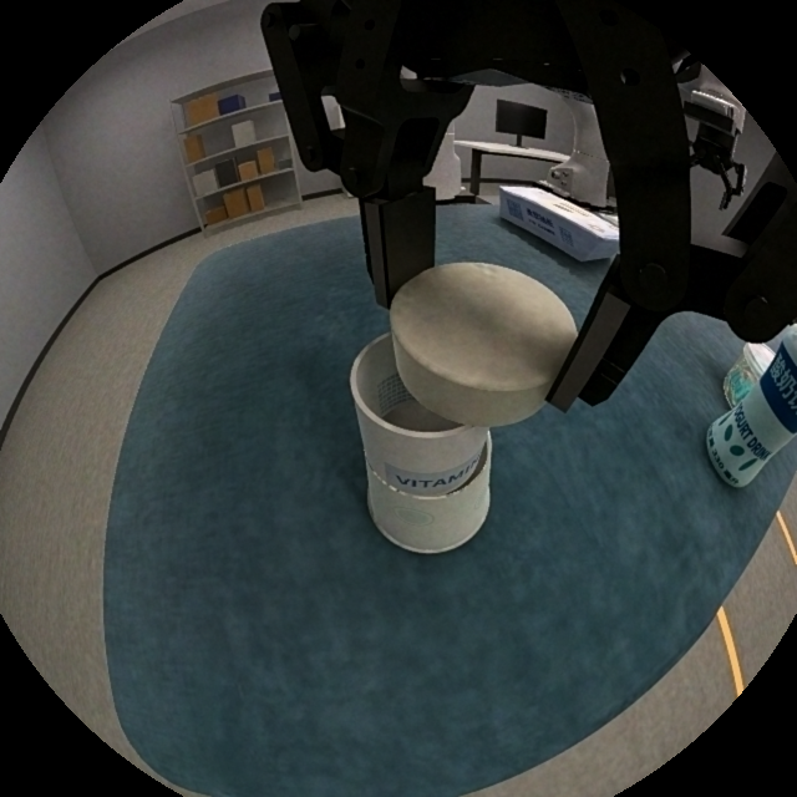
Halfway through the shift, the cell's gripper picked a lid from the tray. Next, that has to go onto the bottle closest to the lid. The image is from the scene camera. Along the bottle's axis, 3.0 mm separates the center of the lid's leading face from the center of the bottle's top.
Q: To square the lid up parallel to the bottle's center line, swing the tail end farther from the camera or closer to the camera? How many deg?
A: Farther, 4°
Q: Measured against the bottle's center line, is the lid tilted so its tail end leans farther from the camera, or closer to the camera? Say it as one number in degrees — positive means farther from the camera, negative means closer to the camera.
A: -4
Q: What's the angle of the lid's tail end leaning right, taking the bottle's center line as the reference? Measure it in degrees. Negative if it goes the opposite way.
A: 0
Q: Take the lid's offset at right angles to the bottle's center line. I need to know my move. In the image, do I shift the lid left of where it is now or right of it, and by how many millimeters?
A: Left of it, 16 mm
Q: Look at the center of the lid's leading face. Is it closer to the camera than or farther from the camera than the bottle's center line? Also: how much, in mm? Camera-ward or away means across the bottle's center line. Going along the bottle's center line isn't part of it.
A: Farther, 8 mm
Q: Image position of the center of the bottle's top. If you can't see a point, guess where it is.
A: (426, 372)
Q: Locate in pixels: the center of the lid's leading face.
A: (478, 355)
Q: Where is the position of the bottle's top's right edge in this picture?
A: (503, 382)
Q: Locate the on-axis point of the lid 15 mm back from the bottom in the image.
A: (485, 320)
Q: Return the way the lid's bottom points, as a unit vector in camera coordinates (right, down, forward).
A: [0.05, 0.57, 0.82]
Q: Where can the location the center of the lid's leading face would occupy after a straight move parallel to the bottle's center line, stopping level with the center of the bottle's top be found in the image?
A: (476, 362)
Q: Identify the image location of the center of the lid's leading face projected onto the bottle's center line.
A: (427, 365)
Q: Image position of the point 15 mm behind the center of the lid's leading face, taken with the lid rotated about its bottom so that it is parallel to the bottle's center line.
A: (485, 318)
